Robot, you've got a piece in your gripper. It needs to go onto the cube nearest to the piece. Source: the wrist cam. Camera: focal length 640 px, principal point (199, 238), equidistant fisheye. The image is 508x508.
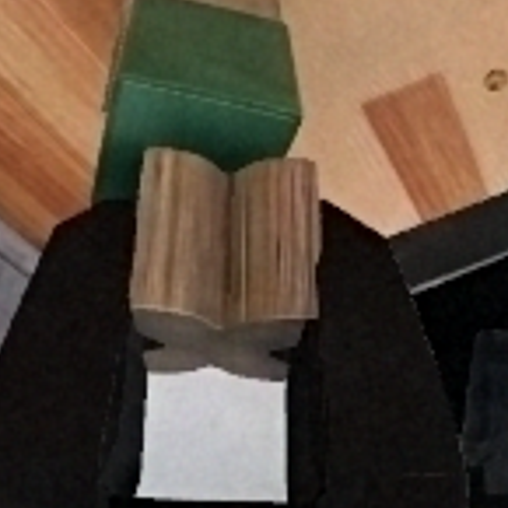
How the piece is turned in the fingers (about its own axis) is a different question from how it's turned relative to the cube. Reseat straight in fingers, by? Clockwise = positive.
-4°

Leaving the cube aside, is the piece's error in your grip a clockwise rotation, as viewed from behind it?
Yes

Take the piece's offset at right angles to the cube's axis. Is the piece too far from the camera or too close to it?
Too far from the camera, by 1.4 mm.

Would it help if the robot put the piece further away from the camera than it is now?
No

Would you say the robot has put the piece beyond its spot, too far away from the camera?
Yes

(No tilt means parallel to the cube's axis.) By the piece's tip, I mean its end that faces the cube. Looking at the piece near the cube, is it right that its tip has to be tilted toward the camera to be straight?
No

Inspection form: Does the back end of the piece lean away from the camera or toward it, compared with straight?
The back end leans 10° away from the camera.

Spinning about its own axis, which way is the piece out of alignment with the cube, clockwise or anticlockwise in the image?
It's out anticlockwise.

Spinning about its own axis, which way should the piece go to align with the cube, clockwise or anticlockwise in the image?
It should go clockwise.

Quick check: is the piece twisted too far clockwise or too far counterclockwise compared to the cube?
counterclockwise

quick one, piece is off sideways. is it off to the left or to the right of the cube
to the right
